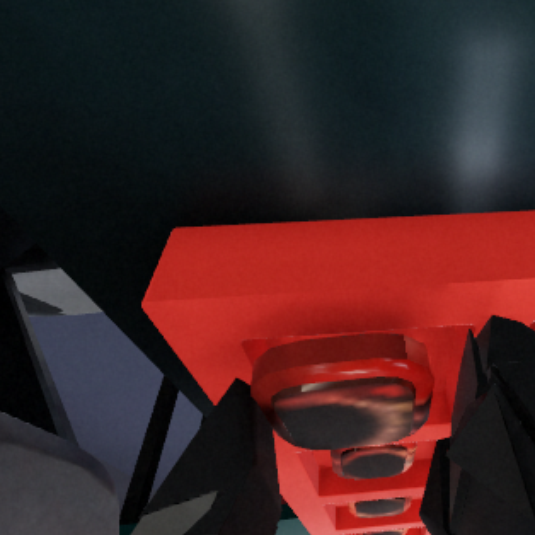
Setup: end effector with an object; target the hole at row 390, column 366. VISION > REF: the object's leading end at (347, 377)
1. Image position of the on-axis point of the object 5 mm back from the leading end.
(348, 400)

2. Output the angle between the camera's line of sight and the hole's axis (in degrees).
62

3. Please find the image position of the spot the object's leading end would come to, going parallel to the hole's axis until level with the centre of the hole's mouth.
(346, 342)

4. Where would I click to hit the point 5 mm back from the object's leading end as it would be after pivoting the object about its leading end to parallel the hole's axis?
(348, 399)

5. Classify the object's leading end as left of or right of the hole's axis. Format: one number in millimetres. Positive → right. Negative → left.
-4.3

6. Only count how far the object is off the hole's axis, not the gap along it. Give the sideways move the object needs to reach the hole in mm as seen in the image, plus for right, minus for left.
+4.3 mm

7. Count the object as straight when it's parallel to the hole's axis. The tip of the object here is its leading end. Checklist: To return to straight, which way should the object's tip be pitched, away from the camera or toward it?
The tip should be pitched 4° away from the camera.

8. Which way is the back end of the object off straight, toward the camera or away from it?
Away from the camera, by 4°.

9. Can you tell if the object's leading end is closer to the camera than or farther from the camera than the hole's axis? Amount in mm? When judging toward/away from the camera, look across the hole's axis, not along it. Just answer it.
22.5 mm closer

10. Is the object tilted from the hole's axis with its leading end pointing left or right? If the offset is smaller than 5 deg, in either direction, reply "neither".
neither
